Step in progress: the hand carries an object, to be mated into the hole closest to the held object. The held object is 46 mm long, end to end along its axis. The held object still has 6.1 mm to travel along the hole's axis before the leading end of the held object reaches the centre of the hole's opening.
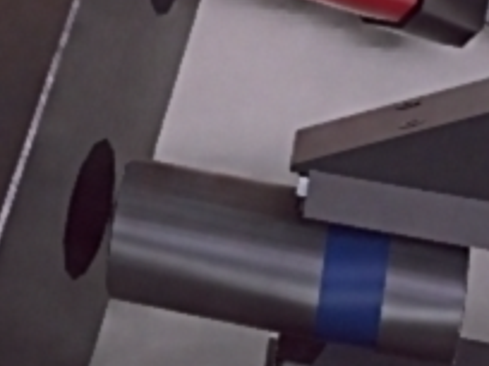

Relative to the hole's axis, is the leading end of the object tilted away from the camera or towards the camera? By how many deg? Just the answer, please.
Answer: towards, 9 deg
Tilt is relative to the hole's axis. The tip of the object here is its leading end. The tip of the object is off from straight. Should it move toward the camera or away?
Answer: away
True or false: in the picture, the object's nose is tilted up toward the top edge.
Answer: False
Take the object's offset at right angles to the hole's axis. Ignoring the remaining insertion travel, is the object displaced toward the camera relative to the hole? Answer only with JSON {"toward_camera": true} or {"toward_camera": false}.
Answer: {"toward_camera": true}
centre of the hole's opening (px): x=90, y=208
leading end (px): x=119, y=226
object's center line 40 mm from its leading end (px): x=414, y=284
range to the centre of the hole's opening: 25.5 cm
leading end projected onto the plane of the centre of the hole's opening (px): x=78, y=215
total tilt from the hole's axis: 10 deg
